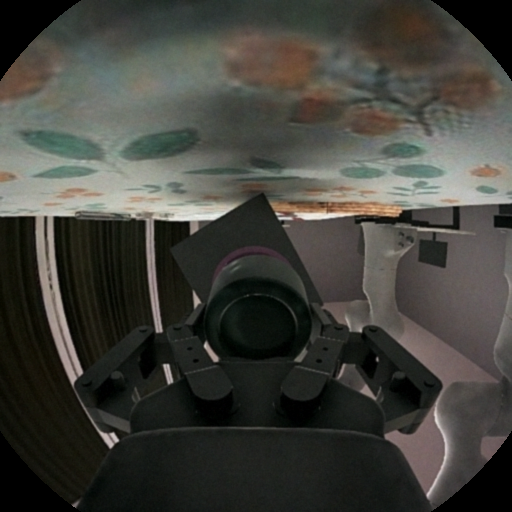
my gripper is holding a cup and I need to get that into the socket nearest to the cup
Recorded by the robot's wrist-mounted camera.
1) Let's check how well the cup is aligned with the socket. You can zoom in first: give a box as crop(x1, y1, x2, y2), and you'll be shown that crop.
crop(190, 210, 340, 360)
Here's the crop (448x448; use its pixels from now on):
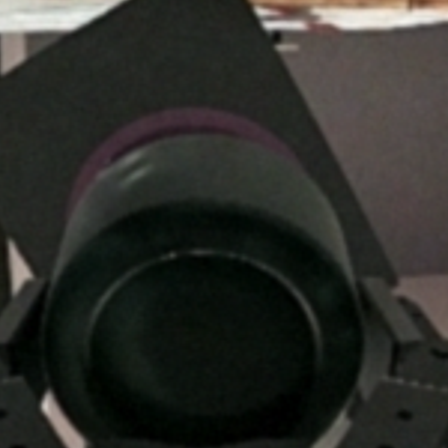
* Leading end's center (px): [203, 277]
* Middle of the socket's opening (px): [193, 237]
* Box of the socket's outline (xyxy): [81, 124, 306, 339]
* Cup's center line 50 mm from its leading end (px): [202, 366]
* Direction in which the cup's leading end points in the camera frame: [0.01, -0.14, 0.99]
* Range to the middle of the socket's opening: 22.4 cm
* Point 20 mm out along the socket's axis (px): [191, 255]
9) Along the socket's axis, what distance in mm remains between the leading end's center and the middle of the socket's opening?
Unclear at this size: roughly 39 to 62 mm. A closer look would settle it.
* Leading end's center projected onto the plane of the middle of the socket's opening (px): [205, 225]
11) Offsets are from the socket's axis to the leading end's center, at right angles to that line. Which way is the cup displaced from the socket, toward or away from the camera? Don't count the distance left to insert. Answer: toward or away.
toward
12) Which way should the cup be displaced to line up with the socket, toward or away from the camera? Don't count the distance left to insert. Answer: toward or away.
away
